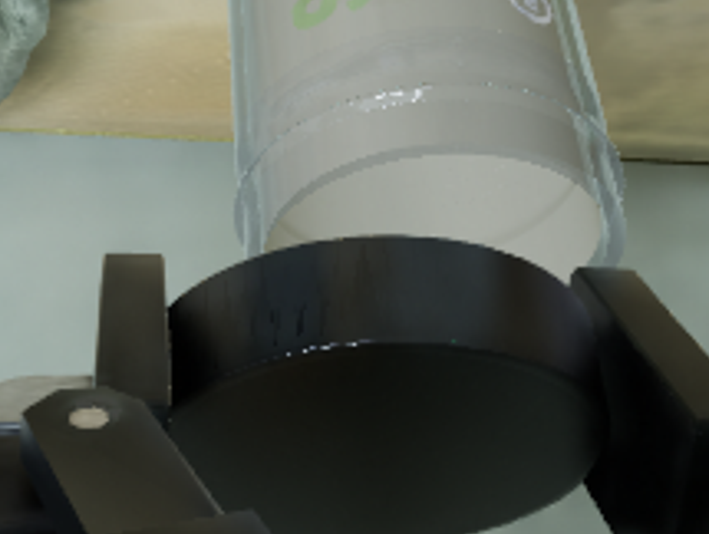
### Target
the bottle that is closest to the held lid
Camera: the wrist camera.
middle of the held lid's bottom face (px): (362, 358)
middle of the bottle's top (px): (431, 259)
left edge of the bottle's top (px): (246, 278)
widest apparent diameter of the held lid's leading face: 448 px
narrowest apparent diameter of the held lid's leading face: 222 px
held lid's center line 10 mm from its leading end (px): (371, 437)
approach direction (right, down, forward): [0.03, -0.77, 0.64]
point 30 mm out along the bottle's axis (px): (466, 485)
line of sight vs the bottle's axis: 56.3°
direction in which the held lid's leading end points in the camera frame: [0.03, -0.78, 0.63]
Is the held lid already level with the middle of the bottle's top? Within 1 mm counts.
no
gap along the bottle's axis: 15.4 mm
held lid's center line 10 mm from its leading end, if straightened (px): (371, 437)
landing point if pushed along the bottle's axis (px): (350, 248)
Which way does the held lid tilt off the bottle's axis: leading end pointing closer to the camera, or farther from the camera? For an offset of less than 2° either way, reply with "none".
none
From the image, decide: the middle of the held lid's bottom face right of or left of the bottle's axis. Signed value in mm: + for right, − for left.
-9.5
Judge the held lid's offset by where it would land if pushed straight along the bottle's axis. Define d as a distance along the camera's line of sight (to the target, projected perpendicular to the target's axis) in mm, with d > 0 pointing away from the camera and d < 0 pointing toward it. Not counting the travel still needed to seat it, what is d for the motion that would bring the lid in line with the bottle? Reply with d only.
4.2
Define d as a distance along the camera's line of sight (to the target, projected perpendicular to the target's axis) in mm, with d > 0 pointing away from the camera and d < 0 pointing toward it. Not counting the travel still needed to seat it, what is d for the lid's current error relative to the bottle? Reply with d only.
-4.2
